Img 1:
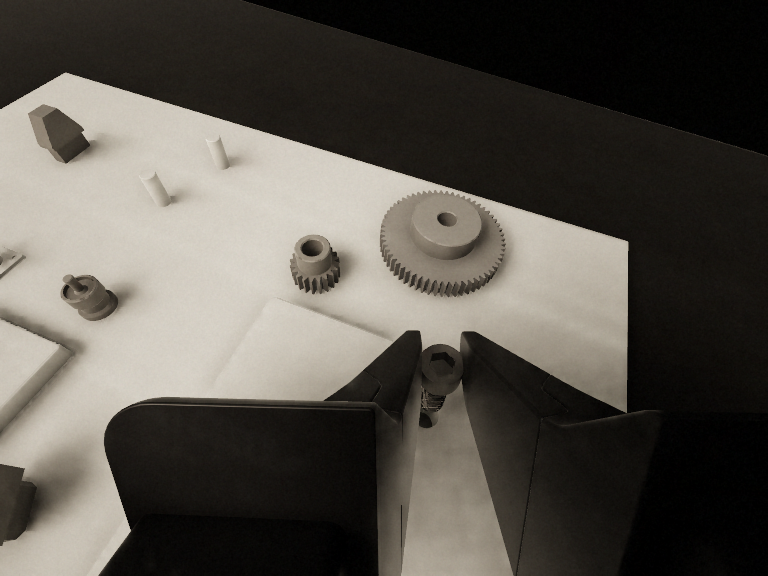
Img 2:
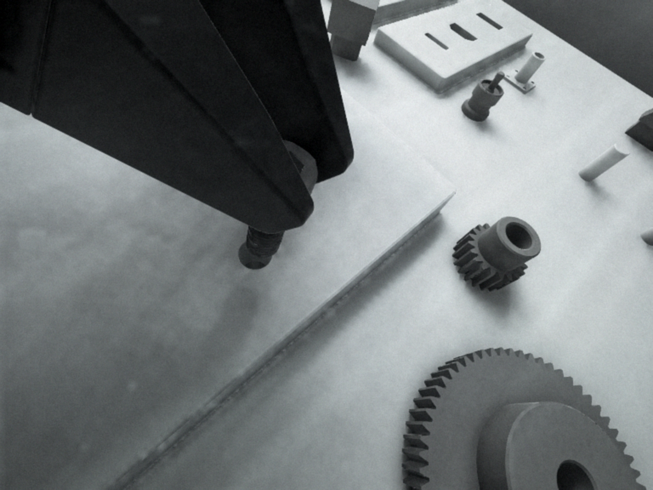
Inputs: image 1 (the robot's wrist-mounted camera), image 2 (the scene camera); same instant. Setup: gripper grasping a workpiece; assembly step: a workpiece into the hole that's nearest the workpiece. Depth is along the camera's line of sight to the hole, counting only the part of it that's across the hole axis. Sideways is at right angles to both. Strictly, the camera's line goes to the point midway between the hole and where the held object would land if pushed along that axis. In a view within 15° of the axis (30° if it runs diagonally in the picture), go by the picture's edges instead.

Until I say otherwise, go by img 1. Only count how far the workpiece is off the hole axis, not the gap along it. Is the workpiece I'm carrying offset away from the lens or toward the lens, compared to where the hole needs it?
It's offset away from the lens.

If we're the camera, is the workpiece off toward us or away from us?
away from us

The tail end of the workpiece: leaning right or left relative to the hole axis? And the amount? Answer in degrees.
Left, 5°

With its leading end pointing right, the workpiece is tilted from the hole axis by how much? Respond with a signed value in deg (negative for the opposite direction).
5

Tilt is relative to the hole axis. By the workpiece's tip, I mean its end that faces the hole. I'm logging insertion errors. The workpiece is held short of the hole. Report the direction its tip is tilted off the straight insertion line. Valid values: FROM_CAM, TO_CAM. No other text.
TO_CAM
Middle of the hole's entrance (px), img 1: (425, 414)
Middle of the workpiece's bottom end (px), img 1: (431, 400)
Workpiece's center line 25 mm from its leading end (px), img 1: (440, 368)
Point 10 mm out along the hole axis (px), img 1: (430, 406)
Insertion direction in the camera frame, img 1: [-0.06, 0.55, 0.83]
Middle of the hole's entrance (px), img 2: (255, 253)
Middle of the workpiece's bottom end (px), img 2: (262, 243)
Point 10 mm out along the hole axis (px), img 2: (255, 235)
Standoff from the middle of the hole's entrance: 8.9 mm
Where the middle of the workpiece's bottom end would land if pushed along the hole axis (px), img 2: (261, 259)
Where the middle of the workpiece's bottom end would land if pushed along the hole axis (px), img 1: (427, 407)

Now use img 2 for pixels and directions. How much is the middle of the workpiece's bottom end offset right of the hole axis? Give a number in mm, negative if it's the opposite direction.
1.8

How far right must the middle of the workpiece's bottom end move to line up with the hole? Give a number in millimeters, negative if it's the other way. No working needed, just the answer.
-1.8
